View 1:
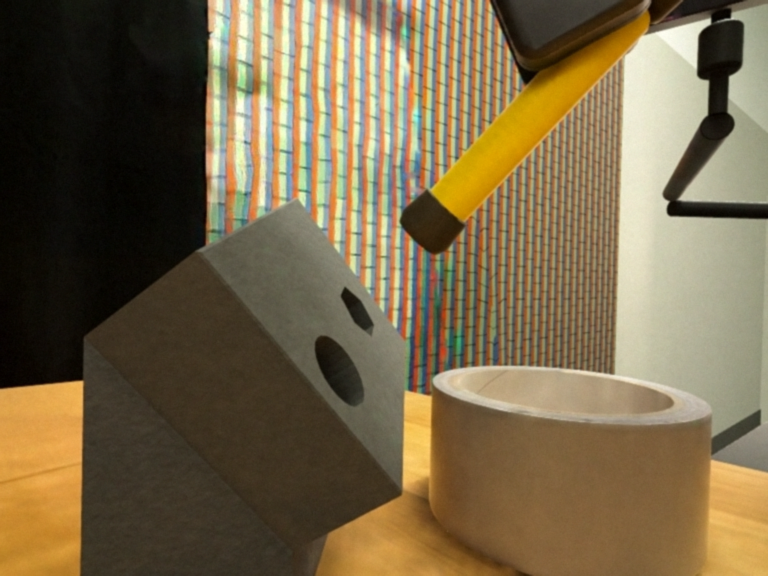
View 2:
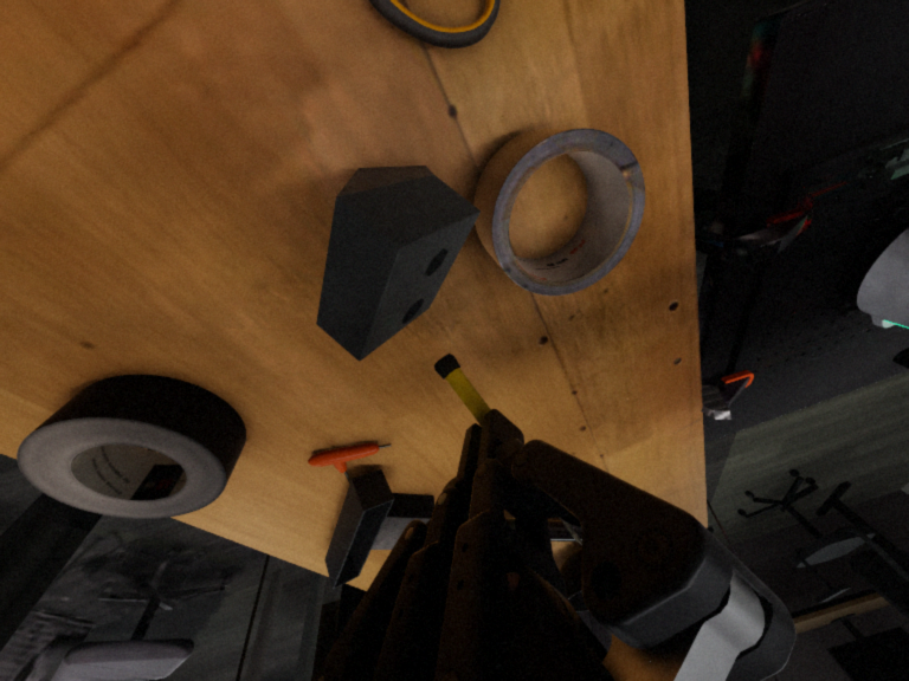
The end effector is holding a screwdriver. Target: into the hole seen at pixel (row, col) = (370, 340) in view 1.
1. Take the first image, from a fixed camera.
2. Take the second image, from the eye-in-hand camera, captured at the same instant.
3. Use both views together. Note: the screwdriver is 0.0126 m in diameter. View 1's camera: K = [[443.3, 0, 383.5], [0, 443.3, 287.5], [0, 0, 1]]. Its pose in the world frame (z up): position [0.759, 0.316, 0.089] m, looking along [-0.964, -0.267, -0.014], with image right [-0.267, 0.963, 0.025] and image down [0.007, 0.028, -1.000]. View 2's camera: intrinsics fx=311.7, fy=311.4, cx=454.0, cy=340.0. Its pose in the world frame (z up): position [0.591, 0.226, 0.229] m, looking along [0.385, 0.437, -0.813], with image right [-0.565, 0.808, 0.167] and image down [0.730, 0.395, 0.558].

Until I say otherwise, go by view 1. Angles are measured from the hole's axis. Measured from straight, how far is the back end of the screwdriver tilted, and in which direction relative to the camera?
7°, toward the camera

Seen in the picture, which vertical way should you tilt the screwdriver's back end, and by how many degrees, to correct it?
Down, 12°

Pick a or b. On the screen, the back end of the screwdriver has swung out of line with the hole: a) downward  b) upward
b

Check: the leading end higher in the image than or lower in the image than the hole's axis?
Higher

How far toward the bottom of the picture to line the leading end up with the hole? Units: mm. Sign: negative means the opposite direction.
15.5

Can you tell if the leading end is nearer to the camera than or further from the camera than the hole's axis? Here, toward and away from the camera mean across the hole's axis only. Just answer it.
Nearer

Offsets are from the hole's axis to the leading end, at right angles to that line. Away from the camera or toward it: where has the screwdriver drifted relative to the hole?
Toward it
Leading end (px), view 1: (418, 237)
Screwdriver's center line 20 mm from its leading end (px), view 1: (487, 164)
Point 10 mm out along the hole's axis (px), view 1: (375, 348)
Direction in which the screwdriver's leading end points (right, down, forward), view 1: [-0.65, 0.68, 0.33]
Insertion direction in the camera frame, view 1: [-0.81, 0.53, 0.23]
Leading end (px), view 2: (442, 359)
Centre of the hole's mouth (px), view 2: (412, 311)
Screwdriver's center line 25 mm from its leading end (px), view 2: (470, 397)
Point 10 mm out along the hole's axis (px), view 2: (425, 322)
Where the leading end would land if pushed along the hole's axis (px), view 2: (396, 321)
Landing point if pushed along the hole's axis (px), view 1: (300, 316)
